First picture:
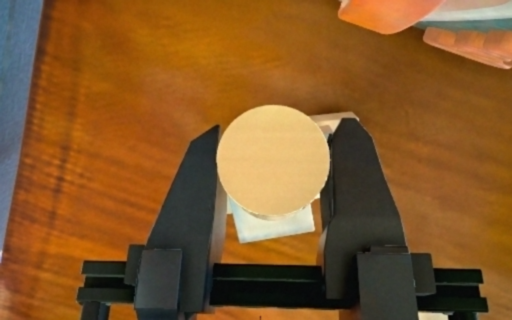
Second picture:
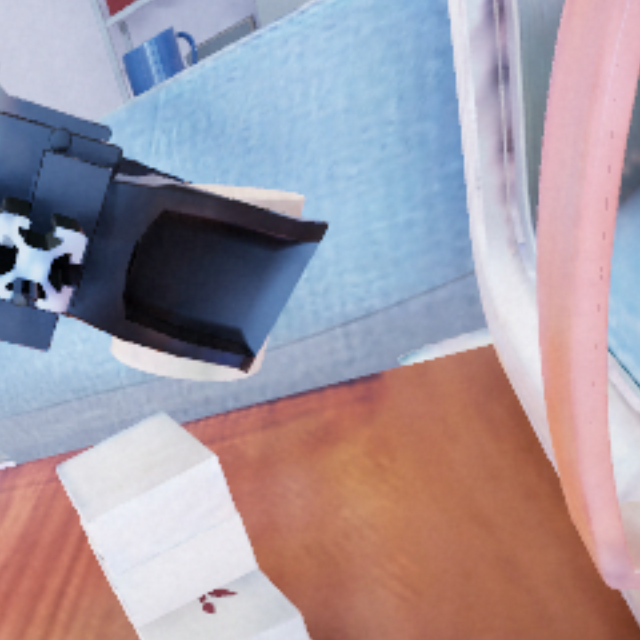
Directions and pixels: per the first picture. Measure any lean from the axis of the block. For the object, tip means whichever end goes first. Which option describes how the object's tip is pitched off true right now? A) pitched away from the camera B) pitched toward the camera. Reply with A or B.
A
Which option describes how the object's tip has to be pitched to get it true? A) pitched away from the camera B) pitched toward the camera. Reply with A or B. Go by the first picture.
B
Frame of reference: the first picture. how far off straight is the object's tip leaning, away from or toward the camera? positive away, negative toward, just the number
+29°
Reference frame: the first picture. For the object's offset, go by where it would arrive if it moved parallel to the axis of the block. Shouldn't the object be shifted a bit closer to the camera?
No
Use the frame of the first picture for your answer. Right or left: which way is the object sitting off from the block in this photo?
right
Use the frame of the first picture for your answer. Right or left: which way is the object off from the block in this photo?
It's off to the right.
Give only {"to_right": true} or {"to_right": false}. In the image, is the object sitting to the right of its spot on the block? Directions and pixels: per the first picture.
{"to_right": true}
